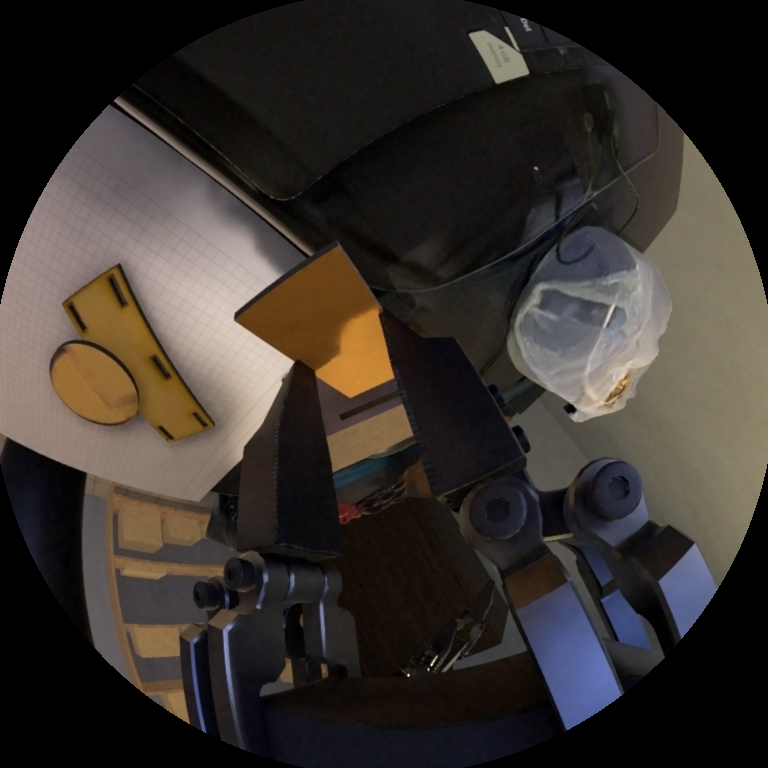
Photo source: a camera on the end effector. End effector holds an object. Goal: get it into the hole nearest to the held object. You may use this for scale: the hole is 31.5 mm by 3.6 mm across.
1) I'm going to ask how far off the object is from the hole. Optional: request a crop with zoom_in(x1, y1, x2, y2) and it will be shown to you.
zoom_in(220, 210, 490, 480)
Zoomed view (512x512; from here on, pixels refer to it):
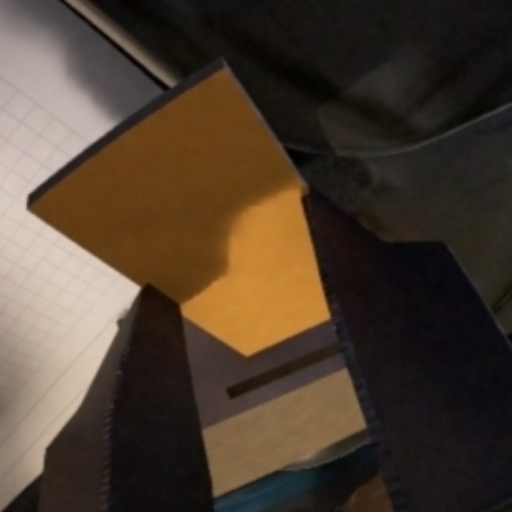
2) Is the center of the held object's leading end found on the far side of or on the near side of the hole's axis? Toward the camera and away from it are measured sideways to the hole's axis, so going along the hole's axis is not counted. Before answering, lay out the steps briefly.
Leading end at [308, 323], hole at [287, 369]
Gap along the axis ≈ 18.5 mm
Pushed straight in, it lands at [310, 374]
Its miss has a component of 6.6 px to the near side
Scale that way ≈ 3.34 px/mm
Offset = 6.6 / 3.34 = 2.0 mm
=> Near side
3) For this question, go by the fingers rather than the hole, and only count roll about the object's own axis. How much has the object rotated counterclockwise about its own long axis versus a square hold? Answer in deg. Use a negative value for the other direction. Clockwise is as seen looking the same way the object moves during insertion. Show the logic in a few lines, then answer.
Across its leading end, its midline runs from [248, 352] to [373, 292]
Square in the fingers, that would run from [248, 354] to [372, 290]
So it's rolled about 1° clockwise
=> -1
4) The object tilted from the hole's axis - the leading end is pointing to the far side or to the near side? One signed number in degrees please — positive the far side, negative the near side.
15
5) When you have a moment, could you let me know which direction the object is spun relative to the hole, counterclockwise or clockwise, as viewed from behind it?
Clockwise
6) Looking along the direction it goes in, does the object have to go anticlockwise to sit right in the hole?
Yes
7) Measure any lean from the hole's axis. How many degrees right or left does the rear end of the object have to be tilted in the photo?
22° right.
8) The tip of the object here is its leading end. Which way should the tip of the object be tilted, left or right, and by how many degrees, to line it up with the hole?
Left, 22 degrees
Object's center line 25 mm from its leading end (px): [253, 267]
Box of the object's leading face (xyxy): [246, 286, 375, 358]
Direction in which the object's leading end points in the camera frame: [0.38, 0.37, 0.85]
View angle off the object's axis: 33°
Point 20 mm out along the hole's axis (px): [282, 313]
